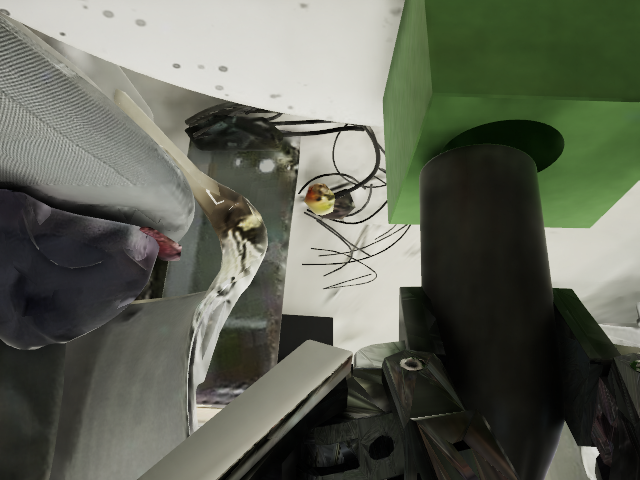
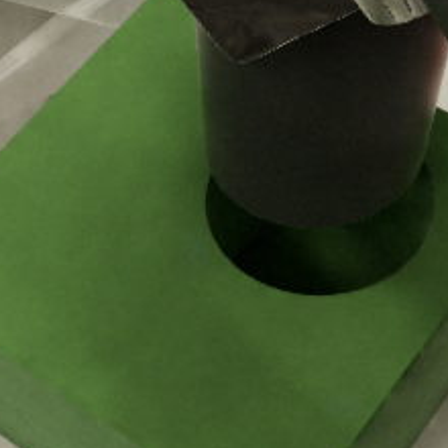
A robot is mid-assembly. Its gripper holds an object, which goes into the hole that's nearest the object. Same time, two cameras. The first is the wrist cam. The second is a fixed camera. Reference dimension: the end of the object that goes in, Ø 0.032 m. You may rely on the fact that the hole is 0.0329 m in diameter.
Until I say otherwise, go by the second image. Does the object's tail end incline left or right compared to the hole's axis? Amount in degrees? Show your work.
Leading end at (313, 144)
10 mm back along its center line: (317, 92)
If it were straight, that would be at (316, 94)
The difference has a component of 0.8 px right
At about 7.43 px/mm, that's 0.8 / 7.43 = 0.1 mm
Its tail end leans asin(0.1 / 10) = 1° that way, so its leading end points left
Answer: Right, 1 deg
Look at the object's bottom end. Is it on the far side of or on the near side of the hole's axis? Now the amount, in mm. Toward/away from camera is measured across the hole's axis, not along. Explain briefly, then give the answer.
The second image: leading end at (313, 144), hole at (318, 198)
The first image: leading end at (476, 172), hole at (500, 154)
Let g be the gap along the axis, d the offset away from the second image's camera, and s the offset to the right in the second image
s ≈ -1.3 mm
In the second image it looks 7.6 mm out along the axis: 0.61 g + 0.8 d + 0.01 s = 7.6
In the first image it looks 3.9 mm out along the axis: 0.86 g + 0.09 d - 0.5 s = 3.9
Solving: g = 3.0 mm, d = 7.2 mm
Answer: Far side, 7.2 mm
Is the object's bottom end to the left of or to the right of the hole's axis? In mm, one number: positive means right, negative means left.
-1.3
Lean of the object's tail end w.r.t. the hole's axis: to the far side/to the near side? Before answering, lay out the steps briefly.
Leading end at (313, 144)
10 mm back along its center line: (317, 92)
If it were straight, that would be at (316, 94)
The difference has a component of 1.8 px to the far side
At about 5.71 px/mm, that's 1.8 / 5.71 = 0.3 mm
Its tail end leans asin(0.3 / 10) = 2° that way, so its leading end points to the near side
Answer: Far side
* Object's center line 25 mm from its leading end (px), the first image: (482, 256)
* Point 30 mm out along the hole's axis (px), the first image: (514, 256)
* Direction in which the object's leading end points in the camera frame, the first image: [0.03, -0.91, 0.40]
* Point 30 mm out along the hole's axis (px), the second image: (330, 38)
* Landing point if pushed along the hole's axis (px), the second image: (312, 157)
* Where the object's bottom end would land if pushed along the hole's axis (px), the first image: (475, 163)
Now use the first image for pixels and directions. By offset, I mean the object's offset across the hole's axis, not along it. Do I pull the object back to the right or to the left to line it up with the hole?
right
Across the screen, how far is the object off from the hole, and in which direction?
6.9 mm to the left
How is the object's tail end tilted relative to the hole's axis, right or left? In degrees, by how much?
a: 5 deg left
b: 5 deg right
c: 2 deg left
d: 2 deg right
c
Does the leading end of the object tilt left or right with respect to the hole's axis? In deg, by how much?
Right, 2 deg
